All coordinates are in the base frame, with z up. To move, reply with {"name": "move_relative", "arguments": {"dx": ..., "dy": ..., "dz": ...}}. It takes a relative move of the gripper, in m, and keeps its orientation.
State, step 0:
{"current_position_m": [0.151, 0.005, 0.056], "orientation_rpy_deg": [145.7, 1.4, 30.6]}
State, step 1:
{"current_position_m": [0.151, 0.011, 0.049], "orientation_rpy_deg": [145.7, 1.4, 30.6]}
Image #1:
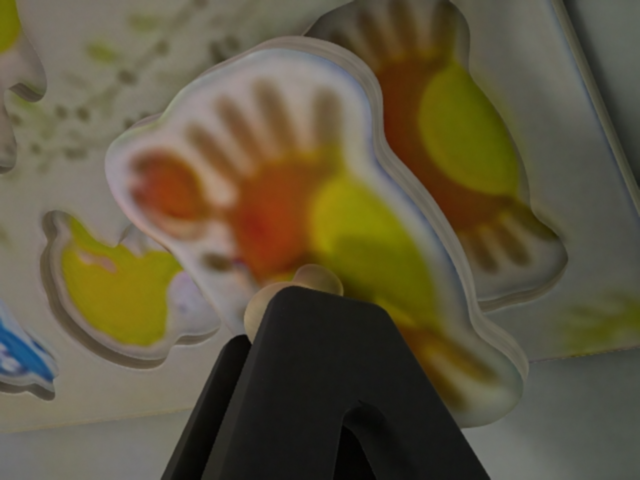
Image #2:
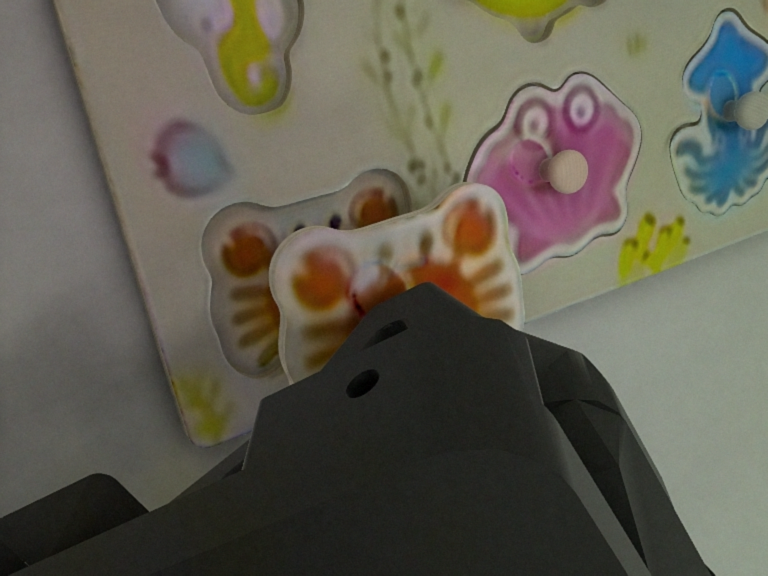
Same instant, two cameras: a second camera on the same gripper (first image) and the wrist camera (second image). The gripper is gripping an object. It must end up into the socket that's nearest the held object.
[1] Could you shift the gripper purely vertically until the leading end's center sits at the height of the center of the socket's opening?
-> {"name": "move_relative", "arguments": {"dx": 0.000, "dy": 0.000, "dz": -0.032}}
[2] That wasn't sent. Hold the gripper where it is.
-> {"name": "move_relative", "arguments": {"dx": 0.000, "dy": 0.000, "dz": 0.000}}
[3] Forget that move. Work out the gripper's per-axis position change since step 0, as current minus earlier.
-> [0.000, 0.006, -0.007]
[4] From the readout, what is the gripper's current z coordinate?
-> 0.049
